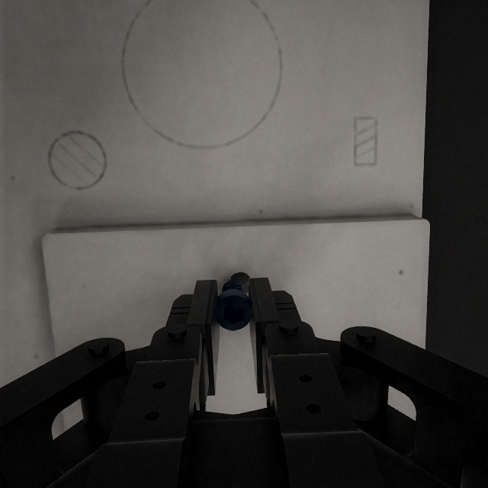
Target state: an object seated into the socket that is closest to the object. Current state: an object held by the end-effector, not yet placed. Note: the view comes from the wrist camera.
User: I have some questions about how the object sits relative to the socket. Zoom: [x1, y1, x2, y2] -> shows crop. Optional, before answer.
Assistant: [190, 250, 290, 350]
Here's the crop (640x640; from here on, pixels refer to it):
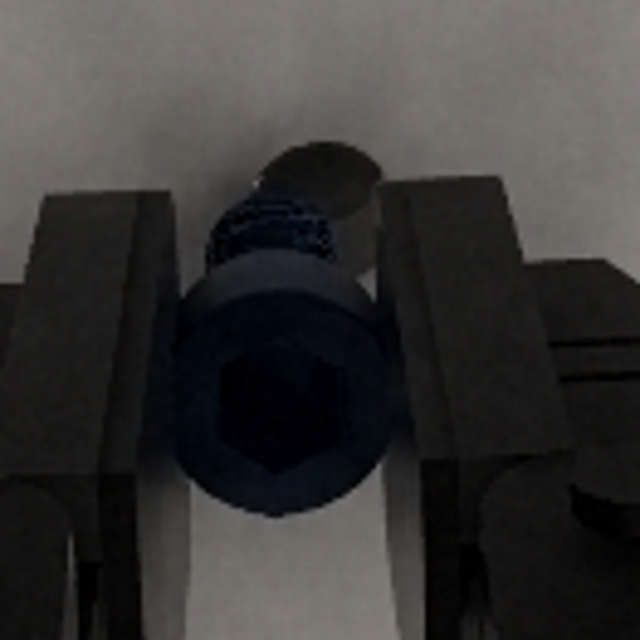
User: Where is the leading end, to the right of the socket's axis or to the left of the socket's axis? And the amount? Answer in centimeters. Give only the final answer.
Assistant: Left, 0.33 cm
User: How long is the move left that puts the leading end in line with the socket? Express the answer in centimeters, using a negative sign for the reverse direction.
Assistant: -0.33
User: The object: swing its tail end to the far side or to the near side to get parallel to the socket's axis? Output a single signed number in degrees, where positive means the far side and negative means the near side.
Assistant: 0
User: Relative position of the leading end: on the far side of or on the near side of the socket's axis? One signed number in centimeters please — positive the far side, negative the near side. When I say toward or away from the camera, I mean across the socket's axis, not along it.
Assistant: 0.16
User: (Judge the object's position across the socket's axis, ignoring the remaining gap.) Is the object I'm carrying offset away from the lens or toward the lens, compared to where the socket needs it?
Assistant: It's offset away from the lens.
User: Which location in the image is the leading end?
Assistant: (271, 254)
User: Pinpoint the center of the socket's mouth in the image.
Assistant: (323, 214)
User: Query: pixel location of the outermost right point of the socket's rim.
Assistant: (396, 210)
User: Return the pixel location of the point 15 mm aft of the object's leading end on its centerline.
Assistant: (275, 329)
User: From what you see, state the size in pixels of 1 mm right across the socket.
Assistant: 16.2
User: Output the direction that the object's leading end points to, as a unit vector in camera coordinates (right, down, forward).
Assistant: [-0.04, -0.18, 0.98]
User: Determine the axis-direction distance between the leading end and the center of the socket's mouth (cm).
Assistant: 0.26 cm
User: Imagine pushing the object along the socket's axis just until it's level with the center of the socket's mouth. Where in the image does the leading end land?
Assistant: (270, 242)
